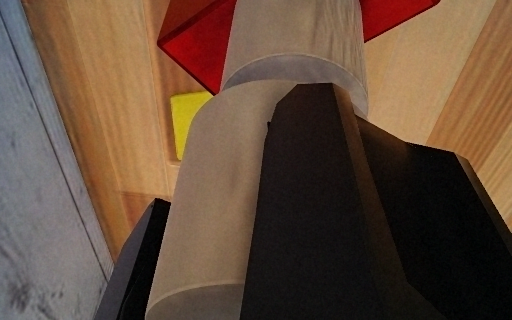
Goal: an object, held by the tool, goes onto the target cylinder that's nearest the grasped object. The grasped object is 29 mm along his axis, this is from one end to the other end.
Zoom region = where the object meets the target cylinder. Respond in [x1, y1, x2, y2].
[120, 0, 420, 300]
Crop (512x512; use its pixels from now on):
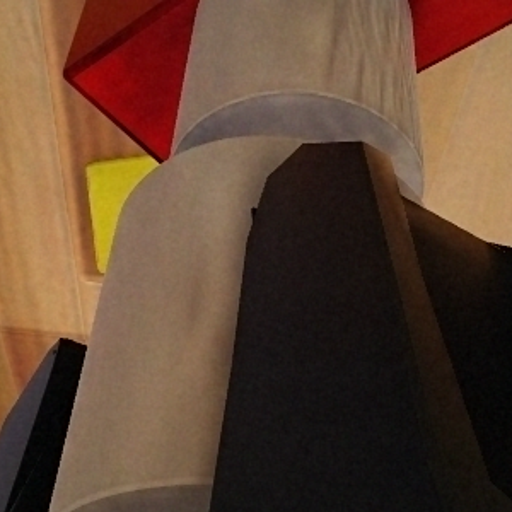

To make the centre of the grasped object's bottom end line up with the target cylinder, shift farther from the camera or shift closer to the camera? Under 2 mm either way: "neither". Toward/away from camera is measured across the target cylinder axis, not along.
farther

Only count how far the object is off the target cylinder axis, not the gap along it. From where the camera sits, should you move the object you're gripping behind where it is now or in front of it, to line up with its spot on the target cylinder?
Behind
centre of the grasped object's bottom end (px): (274, 253)
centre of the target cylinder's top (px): (293, 195)
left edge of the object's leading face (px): (117, 243)
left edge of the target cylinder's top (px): (165, 189)
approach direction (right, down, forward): [0.08, -0.78, 0.62]
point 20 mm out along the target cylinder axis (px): (286, 347)
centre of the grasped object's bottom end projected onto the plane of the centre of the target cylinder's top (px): (282, 126)
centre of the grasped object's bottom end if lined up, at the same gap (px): (288, 319)
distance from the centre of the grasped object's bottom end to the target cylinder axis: 10.0 mm
